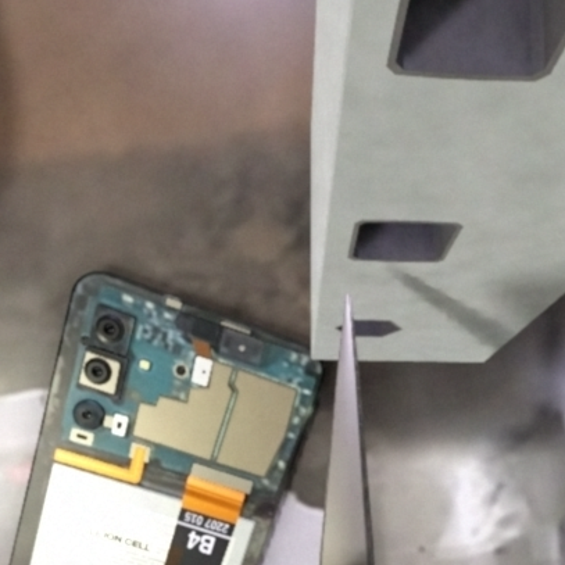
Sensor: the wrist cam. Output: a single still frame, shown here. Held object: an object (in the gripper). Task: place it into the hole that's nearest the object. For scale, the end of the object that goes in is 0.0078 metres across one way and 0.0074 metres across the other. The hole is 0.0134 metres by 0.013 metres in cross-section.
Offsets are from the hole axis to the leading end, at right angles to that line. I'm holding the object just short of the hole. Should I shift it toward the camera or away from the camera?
I should shift it toward the camera.

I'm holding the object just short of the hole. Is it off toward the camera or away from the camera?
It's off away from the camera.

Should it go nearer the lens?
Yes

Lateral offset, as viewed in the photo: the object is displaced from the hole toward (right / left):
Left

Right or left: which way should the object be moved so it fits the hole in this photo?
right

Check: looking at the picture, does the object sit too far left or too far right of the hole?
Too far left

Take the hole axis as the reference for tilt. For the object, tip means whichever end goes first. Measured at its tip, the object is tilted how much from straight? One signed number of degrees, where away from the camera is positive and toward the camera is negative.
-13°

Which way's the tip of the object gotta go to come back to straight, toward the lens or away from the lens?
Away
